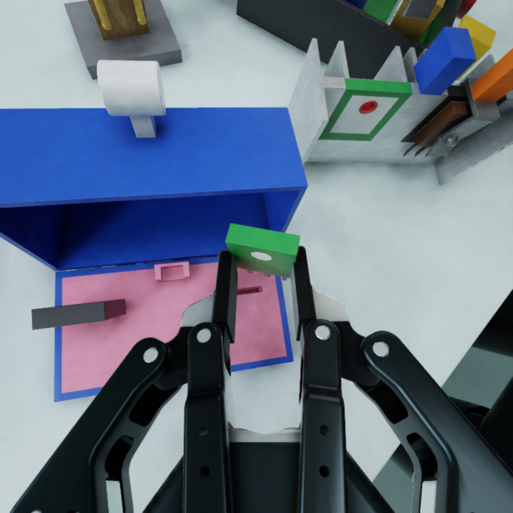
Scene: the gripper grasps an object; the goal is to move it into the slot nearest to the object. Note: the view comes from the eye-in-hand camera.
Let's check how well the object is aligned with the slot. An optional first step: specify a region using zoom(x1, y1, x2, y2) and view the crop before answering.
zoom(190, 200, 330, 340)
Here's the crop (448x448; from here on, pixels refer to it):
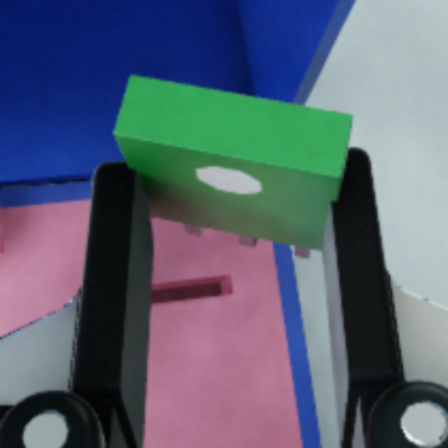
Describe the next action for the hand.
Swing the object's back end 13 degrees right and 8 degrees down in the image, pivoting on its leading end. Twist it 21 degrees counterclockwise, as seen from its back end. Shift the object 12.3 mm left and 6.9 mm down in the image. Then guide it straight in.
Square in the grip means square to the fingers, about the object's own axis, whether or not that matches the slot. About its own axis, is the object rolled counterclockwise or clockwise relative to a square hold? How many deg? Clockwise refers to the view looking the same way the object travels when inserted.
clockwise, 15 degrees
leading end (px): (249, 244)
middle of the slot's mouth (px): (172, 291)
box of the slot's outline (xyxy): [110, 275, 231, 308]
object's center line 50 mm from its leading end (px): (234, 136)
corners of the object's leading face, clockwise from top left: (194, 228), (308, 251), (306, 261), (191, 237)
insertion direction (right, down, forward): [-0.15, 0.22, 0.96]
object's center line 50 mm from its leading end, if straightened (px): (322, 186)
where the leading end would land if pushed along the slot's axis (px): (232, 258)
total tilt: 15 degrees
